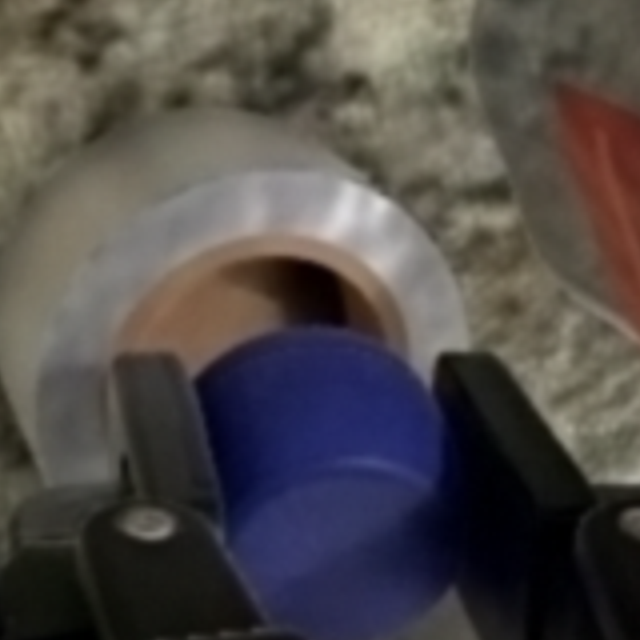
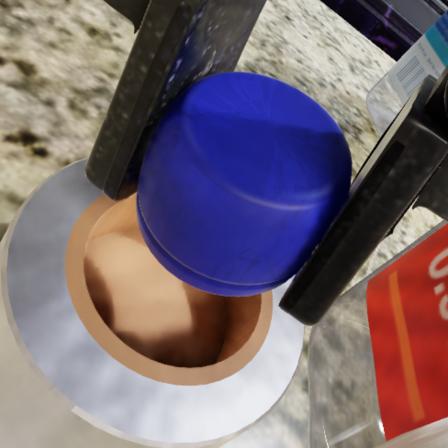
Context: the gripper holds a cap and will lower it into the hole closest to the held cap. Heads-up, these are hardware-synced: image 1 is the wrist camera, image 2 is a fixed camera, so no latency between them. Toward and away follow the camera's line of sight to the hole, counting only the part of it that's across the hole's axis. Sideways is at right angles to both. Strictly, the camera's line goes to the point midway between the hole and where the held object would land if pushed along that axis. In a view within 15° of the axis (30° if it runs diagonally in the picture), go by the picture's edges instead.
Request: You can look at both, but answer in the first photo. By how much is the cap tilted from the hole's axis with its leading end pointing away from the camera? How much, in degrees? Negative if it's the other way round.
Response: -3
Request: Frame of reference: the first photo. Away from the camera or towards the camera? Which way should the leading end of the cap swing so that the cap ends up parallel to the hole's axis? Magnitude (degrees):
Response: away, 3 deg
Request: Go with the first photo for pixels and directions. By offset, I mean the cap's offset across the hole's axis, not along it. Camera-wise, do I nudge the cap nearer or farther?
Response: farther
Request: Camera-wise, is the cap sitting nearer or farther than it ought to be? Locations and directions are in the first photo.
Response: nearer
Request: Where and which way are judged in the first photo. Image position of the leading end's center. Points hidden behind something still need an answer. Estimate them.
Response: (297, 428)
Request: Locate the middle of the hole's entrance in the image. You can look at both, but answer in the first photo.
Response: (258, 388)
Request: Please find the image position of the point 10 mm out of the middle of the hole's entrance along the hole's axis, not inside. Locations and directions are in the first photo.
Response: (287, 424)
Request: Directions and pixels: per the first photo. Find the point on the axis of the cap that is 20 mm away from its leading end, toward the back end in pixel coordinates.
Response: (332, 550)
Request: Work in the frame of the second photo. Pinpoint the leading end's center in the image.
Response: (226, 218)
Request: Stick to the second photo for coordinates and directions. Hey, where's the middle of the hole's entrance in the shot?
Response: (182, 271)
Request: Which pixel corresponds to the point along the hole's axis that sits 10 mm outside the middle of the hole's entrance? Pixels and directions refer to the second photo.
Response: (209, 242)
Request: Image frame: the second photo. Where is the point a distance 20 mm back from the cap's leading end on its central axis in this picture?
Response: (266, 141)
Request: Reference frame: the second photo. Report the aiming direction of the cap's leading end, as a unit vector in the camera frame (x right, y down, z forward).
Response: [-0.41, 0.65, 0.64]
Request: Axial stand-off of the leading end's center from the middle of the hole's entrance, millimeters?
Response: 15 mm
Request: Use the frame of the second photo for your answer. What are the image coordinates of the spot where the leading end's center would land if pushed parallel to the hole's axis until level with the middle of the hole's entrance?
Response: (185, 262)
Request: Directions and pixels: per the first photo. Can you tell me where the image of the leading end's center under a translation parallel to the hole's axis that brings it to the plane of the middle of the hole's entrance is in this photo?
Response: (253, 375)
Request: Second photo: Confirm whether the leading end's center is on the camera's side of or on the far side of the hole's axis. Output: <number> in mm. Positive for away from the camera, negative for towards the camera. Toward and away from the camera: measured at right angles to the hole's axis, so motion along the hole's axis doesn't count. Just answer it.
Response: 2
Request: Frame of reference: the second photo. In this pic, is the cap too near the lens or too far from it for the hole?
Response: Too far
